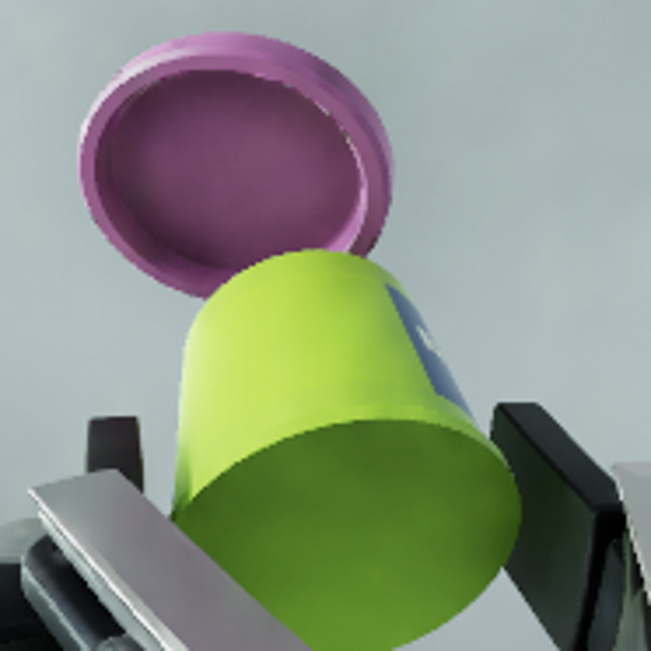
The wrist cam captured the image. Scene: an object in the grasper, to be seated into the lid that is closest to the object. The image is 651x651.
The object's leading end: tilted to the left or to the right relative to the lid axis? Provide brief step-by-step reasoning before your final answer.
Leading end at (301, 343)
30 mm back along its center line: (334, 466)
If it were straight, that would be at (258, 479)
The difference has a component of 64.9 px to the right
At about 7.09 px/mm, that's 64.9 / 7.09 = 9.2 mm
Its back end leans asin(9.2 / 30) = 18° that way, so its leading end points to the left
=> Left
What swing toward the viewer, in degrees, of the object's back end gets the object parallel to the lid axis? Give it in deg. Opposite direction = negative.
-12
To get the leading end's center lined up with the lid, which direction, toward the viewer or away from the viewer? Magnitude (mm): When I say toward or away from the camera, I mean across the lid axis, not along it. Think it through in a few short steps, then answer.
Leading end at (301, 343), lid at (226, 187)
Gap along the axis ≈ 8.0 mm
Pushed straight in, it lands at (310, 312)
Its miss has a component of 89.2 px away from the viewer
Scale that way ≈ 4.92 px/mm
Offset = 89.2 / 4.92 = 18.1 mm
=> Toward, 18.1 mm
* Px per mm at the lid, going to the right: 6.4
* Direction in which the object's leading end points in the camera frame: [-0.01, -0.45, 0.89]
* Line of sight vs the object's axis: 36°
